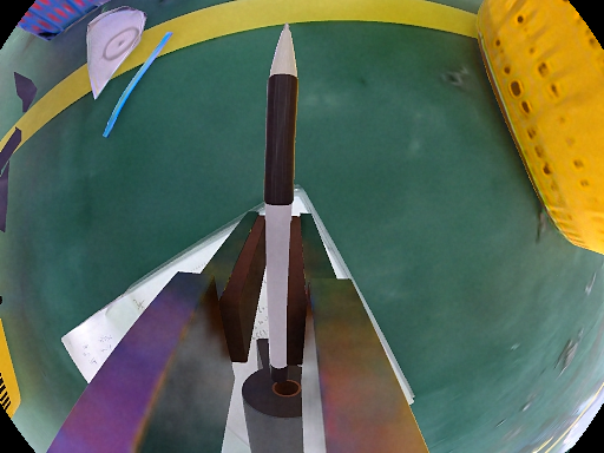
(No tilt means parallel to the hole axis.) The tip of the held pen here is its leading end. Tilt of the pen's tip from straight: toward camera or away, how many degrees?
Away, 15.8°

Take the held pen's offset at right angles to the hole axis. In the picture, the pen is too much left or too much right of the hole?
Too much left

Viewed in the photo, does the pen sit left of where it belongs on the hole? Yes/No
Yes

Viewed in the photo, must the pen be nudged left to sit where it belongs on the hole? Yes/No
No
